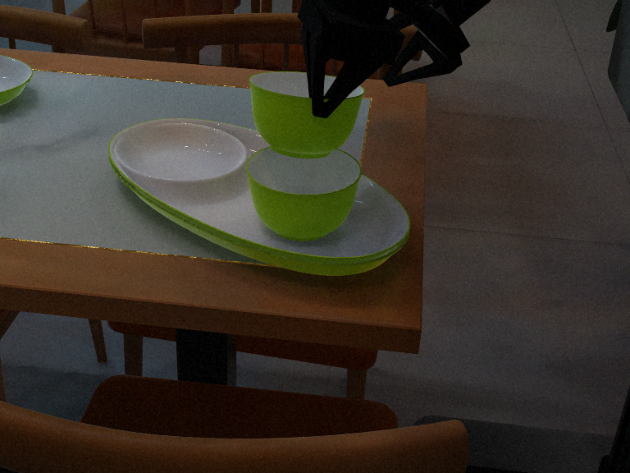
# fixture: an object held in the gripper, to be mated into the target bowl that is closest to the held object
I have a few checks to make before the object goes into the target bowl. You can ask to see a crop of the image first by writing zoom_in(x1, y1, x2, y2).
zoom_in(220, 40, 420, 240)
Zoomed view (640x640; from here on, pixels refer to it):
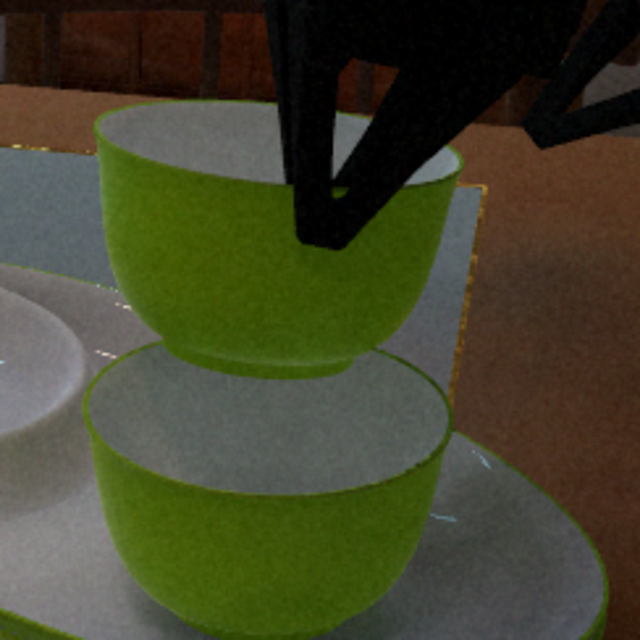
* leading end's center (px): [258, 350]
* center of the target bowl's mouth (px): [268, 408]
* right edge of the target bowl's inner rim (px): [448, 415]
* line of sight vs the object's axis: 73.7 deg
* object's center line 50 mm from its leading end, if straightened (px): [264, 200]
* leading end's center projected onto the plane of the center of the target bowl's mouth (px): [258, 365]
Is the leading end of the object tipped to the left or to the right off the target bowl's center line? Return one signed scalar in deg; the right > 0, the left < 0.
-3.3
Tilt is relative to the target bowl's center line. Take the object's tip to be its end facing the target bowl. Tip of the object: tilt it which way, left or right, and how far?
3.3° to the right
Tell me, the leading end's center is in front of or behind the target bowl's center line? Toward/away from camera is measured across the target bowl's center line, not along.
behind
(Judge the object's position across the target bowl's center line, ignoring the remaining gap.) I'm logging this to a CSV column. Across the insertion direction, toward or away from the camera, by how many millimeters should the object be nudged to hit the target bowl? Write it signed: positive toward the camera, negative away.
29
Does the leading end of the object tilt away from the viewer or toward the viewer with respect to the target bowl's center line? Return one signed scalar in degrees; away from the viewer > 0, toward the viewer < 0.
-9.1
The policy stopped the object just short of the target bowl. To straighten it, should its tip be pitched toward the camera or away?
Its tip should be pitched away from the camera.
